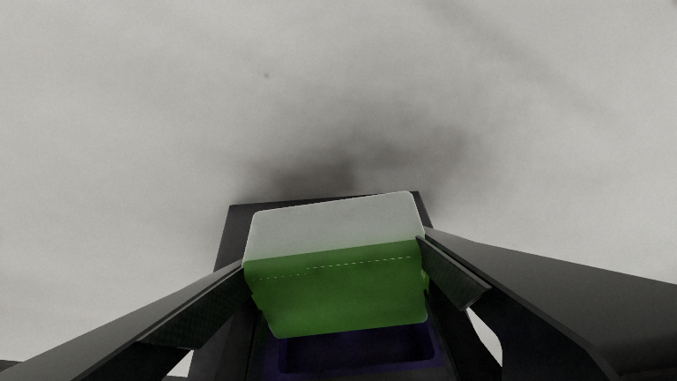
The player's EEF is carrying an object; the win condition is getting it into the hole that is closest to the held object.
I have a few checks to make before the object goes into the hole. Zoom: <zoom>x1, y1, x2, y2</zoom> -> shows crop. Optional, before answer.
<zoom>190, 91, 480, 381</zoom>
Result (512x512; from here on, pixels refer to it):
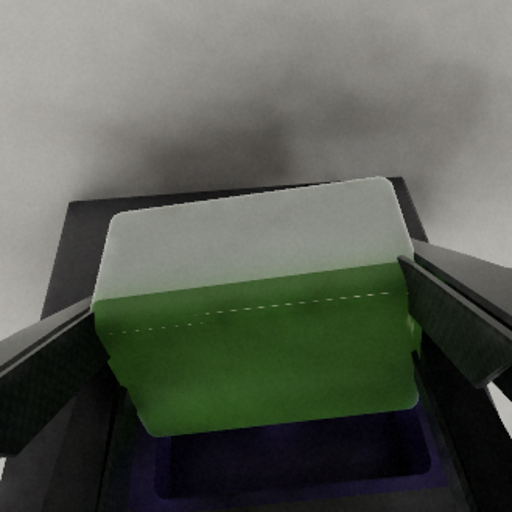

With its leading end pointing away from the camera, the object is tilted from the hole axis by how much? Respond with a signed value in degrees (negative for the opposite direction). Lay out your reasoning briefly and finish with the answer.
If it were straight, the object would be seen about 31° from end-on
It's seen about 32° from end-on
Its tail end leans 32 - 31 = 1° away from the camera, so its leading end points towards the camera
So: -1

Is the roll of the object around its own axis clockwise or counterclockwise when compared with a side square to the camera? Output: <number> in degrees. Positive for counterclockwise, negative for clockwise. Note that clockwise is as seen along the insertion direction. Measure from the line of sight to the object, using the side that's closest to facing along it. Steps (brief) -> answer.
Across its leading end, its midline runs from (155,380) to (403,351)
Square to the camera, that would run from (155,396) to (398,335)
So it's rolled about 8° clockwise
So: -8

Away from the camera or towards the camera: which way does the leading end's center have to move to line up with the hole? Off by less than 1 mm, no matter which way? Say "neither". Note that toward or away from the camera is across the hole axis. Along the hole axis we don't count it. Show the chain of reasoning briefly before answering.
Leading end at (278,366), hole at (287,415)
Gap along the axis ≈ 7.6 mm
Pushed straight in, it lands at (278,385)
Its miss has a component of 30.6 px away from the camera
Scale that way ≈ 4.51 px/mm
Offset = 30.6 / 4.51 = 6.8 mm
So: Towards

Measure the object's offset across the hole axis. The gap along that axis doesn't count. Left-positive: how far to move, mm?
-1.8 mm

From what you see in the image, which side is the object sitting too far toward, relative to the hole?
The left

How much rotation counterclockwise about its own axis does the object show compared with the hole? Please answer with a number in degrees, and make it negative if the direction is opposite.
-2

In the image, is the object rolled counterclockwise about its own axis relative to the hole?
No
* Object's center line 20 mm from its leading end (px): (264,306)
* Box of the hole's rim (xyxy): [153, 345, 434, 500]
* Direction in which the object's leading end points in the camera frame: [0.15, 0.76, 0.64]
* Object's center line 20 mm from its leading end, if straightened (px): (277,307)
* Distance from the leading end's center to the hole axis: 7.0 mm
